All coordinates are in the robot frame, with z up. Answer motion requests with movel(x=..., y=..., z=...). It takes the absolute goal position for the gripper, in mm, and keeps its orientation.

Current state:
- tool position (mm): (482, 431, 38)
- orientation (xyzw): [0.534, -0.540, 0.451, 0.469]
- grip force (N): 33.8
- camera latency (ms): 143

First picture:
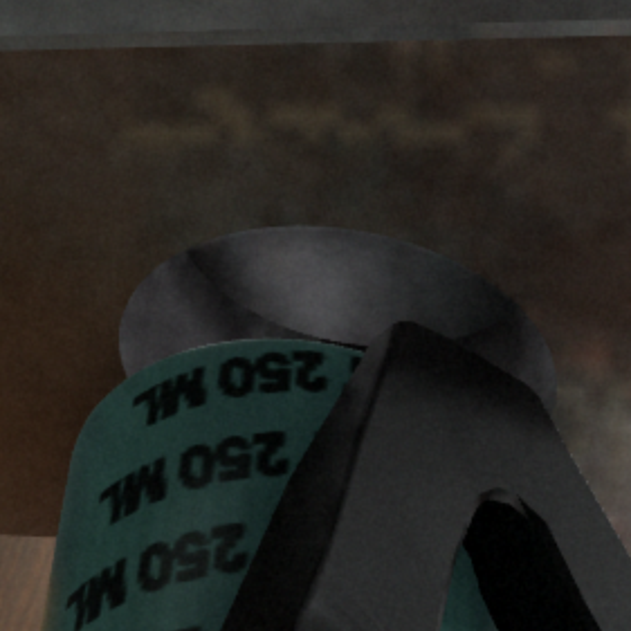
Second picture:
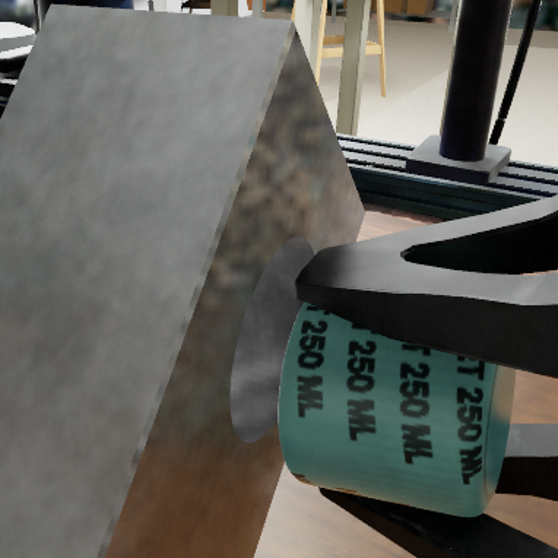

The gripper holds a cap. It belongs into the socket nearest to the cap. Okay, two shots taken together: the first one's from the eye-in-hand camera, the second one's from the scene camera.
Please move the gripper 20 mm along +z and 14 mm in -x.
movel(x=468, y=431, z=58)
